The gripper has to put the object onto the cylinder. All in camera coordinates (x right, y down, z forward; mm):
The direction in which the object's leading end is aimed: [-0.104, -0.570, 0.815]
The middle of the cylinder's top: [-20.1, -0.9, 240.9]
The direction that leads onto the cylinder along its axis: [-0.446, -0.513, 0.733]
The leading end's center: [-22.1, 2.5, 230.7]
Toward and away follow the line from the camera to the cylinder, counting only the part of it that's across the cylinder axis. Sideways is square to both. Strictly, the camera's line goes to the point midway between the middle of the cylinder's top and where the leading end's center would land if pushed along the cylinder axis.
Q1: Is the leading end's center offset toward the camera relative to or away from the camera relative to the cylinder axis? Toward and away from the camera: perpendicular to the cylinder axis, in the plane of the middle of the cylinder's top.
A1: toward

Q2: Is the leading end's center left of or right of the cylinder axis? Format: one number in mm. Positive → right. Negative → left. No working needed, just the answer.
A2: -4.4

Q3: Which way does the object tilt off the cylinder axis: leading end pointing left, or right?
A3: right
